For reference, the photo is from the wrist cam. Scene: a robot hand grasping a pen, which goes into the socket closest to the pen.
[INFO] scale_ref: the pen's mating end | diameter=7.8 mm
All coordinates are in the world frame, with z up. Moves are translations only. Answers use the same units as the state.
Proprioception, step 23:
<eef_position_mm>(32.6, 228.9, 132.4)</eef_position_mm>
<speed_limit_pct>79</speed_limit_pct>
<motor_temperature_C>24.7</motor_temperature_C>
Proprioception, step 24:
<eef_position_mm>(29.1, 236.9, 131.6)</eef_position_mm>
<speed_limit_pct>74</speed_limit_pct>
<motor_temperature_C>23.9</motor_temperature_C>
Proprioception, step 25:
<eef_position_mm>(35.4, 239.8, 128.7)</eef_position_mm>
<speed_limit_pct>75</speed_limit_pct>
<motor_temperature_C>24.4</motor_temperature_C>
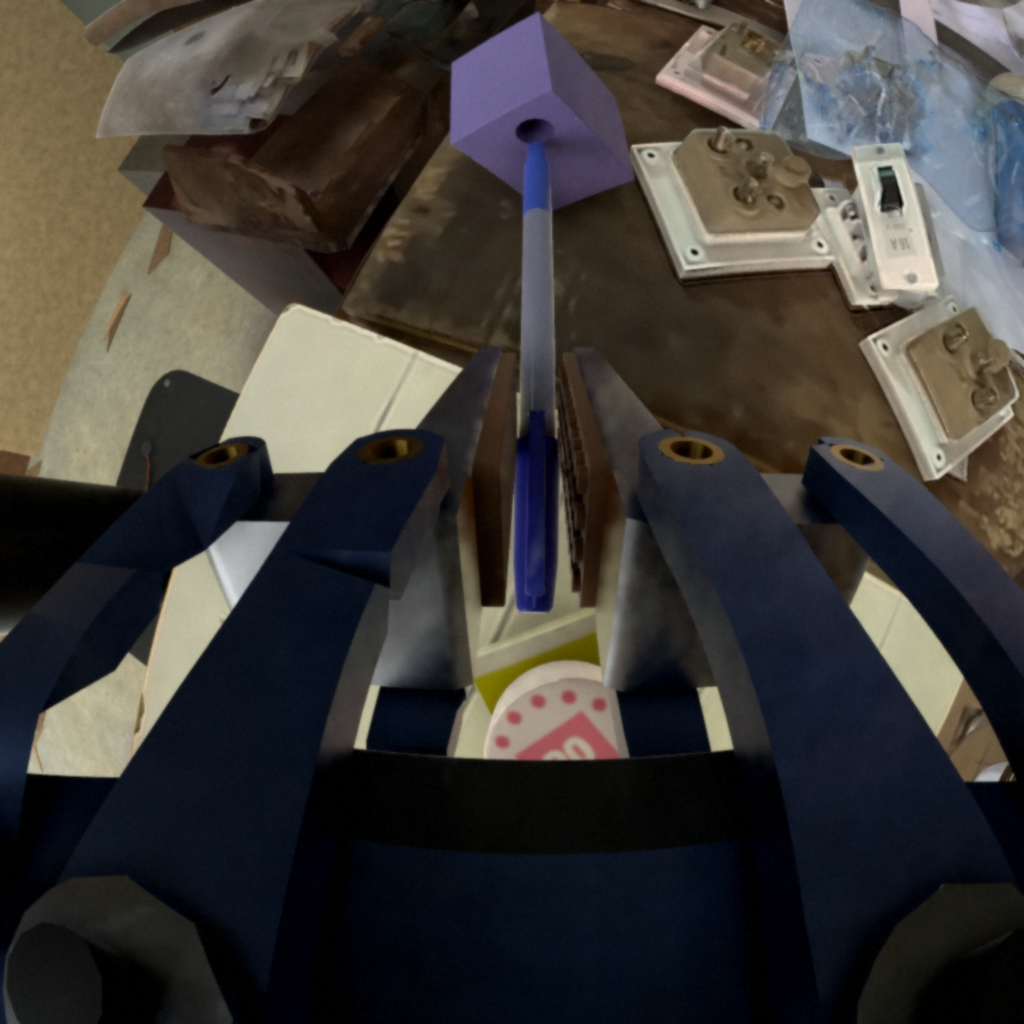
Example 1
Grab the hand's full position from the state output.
(35.4, 239.8, 128.7)
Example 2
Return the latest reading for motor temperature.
24.4 C
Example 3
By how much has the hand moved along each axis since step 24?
(6.3, 2.9, -2.9)
